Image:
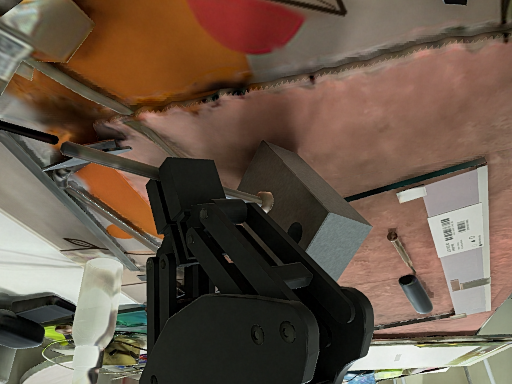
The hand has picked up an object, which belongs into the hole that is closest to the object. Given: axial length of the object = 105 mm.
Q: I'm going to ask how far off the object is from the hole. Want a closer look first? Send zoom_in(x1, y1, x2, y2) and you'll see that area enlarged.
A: zoom_in(230, 170, 350, 290)
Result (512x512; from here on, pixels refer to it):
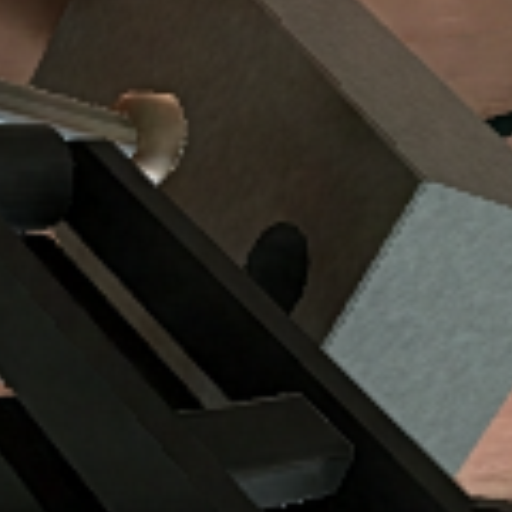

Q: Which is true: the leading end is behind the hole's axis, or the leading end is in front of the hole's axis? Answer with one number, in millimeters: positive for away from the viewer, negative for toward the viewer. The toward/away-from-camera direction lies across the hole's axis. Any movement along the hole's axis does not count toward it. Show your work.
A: Leading end at (163, 144), hole at (274, 274)
Gap along the axis ≈ 16.4 mm
Pushed straight in, it lands at (300, 187)
Its miss has a component of 0.3 px toward the viewer
Scale that way ≈ 5.95 px/mm
Offset = 0.3 / 5.95 = 0.1 mm
=> -0.1

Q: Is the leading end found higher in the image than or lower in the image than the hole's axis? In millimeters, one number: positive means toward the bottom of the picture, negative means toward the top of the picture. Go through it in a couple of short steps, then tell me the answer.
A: Leading end at (163, 144), hole at (274, 274)
Gap along the axis ≈ 16.4 mm
Pushed straight in, it lands at (300, 187)
Its miss has a component of 90.5 px toward the top of the picture
Scale that way ≈ 10.18 px/mm
Offset = 90.5 / 10.18 = 8.9 mm
=> -8.9
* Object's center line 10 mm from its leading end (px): (74, 118)
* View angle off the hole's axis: 54 degrees
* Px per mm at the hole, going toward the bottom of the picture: 10.2
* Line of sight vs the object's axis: 57 degrees
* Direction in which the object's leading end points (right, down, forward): [0.83, 0.25, 0.51]
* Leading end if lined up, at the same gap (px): (136, 234)
